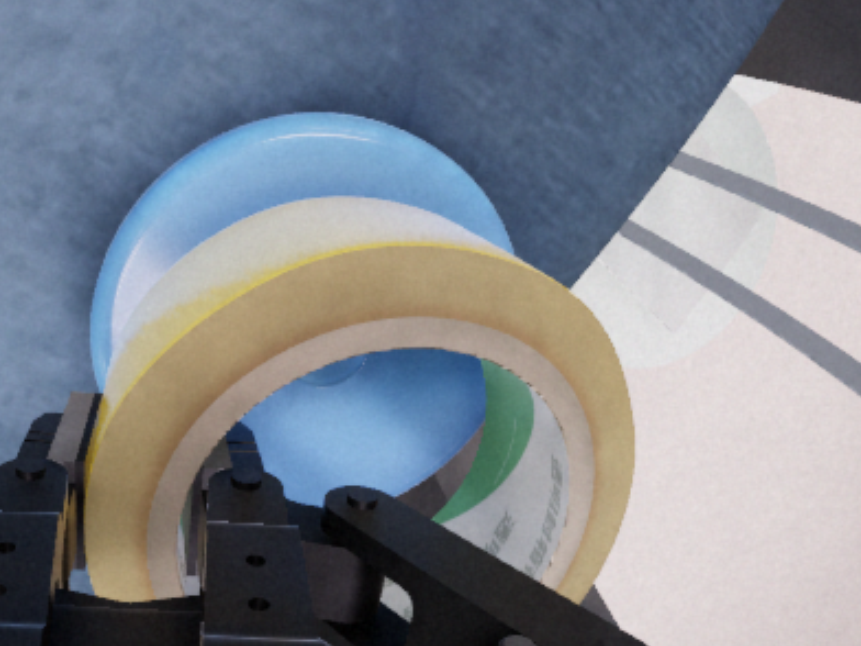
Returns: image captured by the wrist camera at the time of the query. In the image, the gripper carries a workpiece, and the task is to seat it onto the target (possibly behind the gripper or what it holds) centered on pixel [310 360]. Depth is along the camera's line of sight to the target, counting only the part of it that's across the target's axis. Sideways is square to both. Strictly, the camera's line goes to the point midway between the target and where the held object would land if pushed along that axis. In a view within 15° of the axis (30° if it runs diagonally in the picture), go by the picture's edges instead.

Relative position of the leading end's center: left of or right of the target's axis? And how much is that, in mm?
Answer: right, 0.5 mm
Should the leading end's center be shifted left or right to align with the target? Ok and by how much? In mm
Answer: left, 0.5 mm
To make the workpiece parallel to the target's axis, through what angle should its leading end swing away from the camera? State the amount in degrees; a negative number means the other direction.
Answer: -3
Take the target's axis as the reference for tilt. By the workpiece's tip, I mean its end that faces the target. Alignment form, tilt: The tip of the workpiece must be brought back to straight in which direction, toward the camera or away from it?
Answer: The tip must be brought back 3° toward the camera.
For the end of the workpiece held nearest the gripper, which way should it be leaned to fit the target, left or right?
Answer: left
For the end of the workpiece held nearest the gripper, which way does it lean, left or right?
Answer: right
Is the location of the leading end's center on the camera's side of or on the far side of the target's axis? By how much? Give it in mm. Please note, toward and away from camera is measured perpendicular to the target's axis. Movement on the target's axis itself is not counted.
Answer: far side, 14.7 mm
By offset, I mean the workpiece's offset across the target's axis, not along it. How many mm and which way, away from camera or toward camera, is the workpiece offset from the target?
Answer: 14.7 mm away from the camera.
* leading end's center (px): [333, 423]
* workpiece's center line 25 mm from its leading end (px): [357, 477]
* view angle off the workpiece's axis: 30°
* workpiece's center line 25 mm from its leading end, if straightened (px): [353, 484]
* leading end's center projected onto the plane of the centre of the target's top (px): [329, 410]
